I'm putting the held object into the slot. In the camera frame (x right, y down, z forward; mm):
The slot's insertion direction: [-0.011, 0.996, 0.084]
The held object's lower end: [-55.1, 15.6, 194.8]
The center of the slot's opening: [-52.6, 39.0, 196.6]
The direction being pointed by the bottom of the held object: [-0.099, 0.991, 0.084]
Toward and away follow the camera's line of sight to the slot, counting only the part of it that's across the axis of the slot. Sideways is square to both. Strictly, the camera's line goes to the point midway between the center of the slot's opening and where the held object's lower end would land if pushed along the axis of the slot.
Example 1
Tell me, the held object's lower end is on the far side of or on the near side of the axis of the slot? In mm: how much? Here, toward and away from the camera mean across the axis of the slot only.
0.9 mm to the far side
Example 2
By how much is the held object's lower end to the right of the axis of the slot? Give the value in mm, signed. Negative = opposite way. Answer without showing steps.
-2.7
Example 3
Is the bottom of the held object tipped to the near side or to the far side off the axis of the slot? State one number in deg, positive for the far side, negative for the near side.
1
